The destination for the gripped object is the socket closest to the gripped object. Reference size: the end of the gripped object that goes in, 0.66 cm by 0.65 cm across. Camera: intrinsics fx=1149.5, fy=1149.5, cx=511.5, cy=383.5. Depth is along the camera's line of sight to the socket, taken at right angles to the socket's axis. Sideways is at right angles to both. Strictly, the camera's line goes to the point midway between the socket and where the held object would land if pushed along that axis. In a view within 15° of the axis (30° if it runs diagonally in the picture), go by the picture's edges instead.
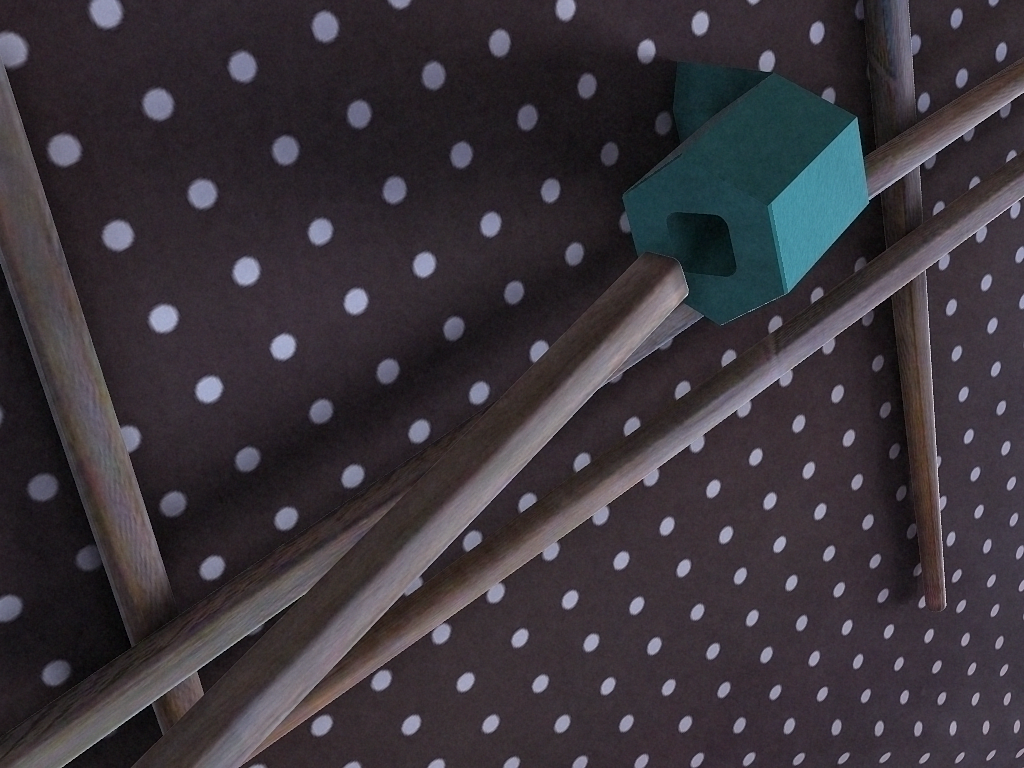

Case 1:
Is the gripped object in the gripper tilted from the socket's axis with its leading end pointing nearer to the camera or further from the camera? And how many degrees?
nearer, 10°
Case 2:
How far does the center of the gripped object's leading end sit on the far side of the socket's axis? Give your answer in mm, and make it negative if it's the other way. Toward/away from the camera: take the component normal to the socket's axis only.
-3.2
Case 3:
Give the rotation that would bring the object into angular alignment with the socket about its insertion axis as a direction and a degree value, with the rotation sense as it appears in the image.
anticlockwise 3 deg
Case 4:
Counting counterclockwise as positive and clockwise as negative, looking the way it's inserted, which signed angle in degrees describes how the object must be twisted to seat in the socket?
3°
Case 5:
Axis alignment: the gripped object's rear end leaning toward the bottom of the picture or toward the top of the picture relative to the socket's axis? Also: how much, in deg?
down, 1°
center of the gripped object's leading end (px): [667, 271]
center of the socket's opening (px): [701, 244]
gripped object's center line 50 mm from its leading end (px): [406, 536]
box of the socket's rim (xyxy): [663, 211, 739, 278]
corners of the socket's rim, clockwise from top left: [663, 211], [725, 215], [739, 278], [678, 271]
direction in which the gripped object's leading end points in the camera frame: [0.65, -0.65, 0.40]
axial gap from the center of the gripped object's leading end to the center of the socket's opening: 11.1 mm
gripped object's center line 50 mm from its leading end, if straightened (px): [421, 510]
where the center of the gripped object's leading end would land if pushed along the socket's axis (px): [710, 229]
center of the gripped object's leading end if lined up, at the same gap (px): [658, 286]
